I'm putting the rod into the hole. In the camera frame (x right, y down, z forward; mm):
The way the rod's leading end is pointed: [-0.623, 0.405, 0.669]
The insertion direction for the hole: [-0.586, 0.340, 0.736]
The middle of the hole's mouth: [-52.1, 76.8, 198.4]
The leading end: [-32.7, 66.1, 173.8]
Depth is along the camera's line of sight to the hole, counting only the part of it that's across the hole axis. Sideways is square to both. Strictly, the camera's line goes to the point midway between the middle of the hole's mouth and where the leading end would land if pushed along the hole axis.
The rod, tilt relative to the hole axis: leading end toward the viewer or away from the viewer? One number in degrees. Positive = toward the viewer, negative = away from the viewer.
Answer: 4
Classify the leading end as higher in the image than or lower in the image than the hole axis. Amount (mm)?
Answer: Lower, 1 mm
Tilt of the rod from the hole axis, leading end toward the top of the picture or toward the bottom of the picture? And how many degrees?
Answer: Down, 4 degrees
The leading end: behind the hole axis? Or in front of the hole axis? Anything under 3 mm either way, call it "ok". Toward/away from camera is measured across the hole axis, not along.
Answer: ok
